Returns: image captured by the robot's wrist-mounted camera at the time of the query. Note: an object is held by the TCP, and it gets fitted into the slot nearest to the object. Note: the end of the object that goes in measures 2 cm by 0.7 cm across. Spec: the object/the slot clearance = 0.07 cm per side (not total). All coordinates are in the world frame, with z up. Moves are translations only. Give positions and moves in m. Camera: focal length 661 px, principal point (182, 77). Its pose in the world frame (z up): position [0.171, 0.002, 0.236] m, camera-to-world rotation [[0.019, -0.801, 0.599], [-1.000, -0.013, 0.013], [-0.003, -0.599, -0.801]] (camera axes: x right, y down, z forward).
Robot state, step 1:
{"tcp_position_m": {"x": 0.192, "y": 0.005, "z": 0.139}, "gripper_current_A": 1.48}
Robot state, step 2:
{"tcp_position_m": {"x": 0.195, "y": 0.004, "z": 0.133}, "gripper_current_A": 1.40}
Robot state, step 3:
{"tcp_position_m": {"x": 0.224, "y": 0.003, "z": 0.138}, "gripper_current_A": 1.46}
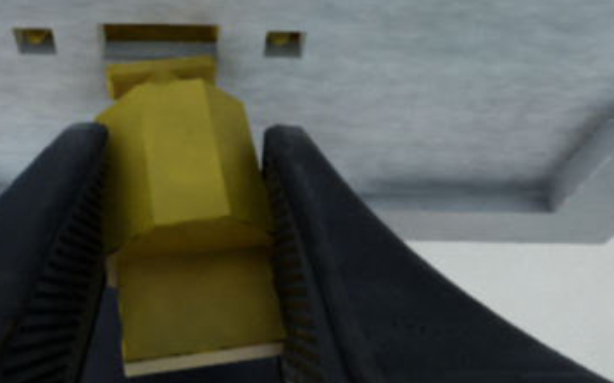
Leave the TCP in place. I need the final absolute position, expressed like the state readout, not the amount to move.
{"x": 0.224, "y": 0.003, "z": 0.138}
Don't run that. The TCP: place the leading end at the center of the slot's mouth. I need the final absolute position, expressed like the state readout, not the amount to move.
{"x": 0.227, "y": 0.003, "z": 0.142}
